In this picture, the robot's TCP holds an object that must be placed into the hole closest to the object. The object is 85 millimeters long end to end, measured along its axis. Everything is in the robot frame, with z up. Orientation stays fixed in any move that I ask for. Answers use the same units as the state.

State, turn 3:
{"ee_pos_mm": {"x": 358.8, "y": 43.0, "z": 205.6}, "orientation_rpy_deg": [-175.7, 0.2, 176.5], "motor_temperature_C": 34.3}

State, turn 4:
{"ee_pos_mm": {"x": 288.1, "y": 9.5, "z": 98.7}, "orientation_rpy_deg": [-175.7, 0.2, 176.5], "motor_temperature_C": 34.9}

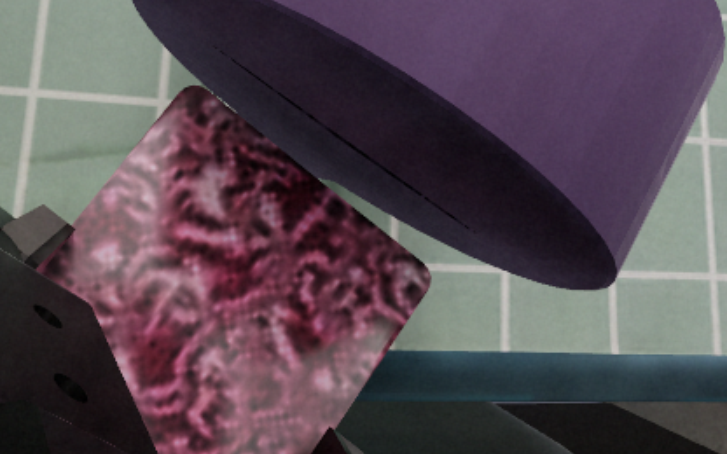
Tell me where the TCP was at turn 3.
{"x": 358.8, "y": 43.0, "z": 205.6}
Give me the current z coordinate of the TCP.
98.7 mm
